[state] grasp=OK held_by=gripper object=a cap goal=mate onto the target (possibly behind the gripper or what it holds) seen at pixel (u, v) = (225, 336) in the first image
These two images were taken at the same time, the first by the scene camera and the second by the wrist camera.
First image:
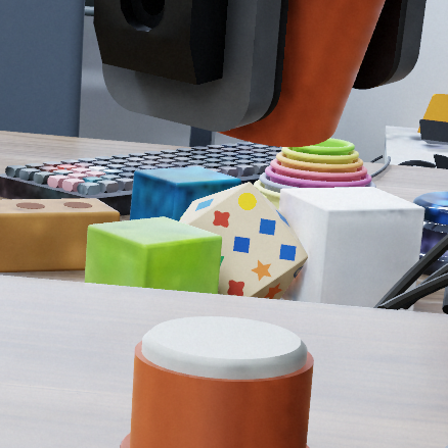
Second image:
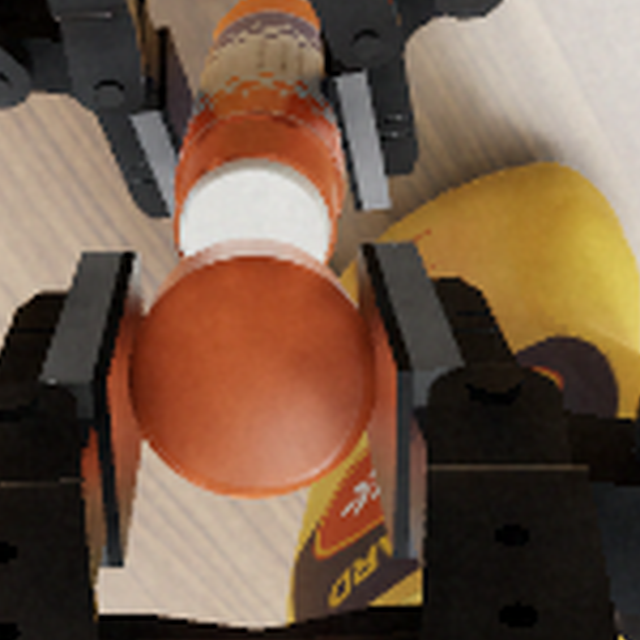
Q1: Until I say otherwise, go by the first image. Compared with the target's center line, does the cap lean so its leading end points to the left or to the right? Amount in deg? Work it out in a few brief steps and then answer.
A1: Leading end at [236, 95]
10 mm back along its center line: [261, 24]
If it were straight, that would be at [242, 16]
The difference has a component of 18.9 px to the right
At about 7.84 px/mm, that's 18.9 / 7.84 = 2.4 mm
Its rear end leans asin(2.4 / 10) = 14° that way, so its leading end points to the left
Answer: left, 14°

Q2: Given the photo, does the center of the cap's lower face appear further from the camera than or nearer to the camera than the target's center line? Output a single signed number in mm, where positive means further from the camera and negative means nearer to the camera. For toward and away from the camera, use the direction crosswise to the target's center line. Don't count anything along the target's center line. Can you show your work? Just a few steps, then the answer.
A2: The first image: leading end at [236, 95], target at [225, 336]
The second image: leading end at [251, 344], target at [253, 235]
Let g be the gap along the axis, d the offset away from the first image's camera, and s the offset to the right in the first image
s ≈ -1.0 mm
In the first image it looks 31.4 mm out along the axis: 0.96 g + 0.27 d = 31.4
In the second image it looks 1.6 mm across the axis (right is positive): -0.74 d - 0.68 s = 1.6
Solving: g = 33.1 mm, d = -1.2 mm
Answer: -1.2

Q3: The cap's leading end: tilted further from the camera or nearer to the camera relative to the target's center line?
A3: further
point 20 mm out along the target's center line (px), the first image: [237, 192]
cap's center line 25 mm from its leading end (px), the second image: [253, 382]
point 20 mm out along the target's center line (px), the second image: [244, 296]
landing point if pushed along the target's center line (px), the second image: [263, 236]
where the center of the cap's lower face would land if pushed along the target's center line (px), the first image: [218, 338]

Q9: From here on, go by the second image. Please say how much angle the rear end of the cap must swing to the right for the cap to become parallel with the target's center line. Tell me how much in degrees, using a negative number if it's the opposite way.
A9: -1
